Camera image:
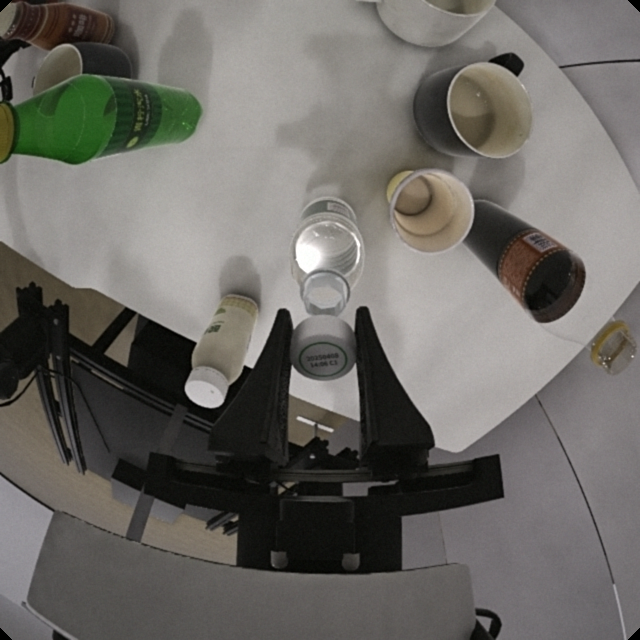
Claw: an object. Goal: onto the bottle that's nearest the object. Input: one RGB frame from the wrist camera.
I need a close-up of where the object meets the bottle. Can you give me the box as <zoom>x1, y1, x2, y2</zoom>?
<zoom>260, 270, 380, 390</zoom>
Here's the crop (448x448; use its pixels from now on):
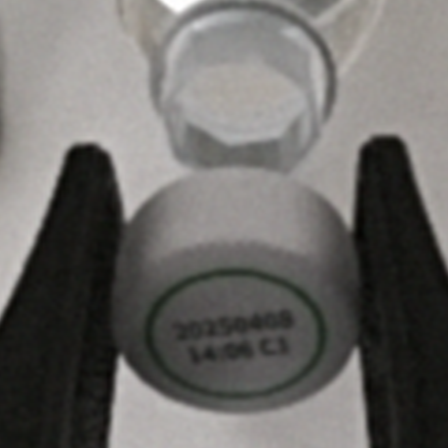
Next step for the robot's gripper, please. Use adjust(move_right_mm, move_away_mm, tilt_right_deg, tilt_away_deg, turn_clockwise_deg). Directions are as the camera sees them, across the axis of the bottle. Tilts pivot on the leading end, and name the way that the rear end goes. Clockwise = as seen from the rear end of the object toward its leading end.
adjust(-0.1, -0.2, 0, -3, 0)
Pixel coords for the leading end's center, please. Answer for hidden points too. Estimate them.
(237, 261)
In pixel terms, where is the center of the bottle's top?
(241, 124)
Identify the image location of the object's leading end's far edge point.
(234, 345)
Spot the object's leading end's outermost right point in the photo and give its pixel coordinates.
(356, 264)
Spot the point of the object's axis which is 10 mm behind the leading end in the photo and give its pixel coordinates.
(236, 313)
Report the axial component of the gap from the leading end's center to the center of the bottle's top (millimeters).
34.2 mm
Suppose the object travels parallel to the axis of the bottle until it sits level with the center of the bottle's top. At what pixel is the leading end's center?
(242, 125)
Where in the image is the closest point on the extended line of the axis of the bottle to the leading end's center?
(236, 259)
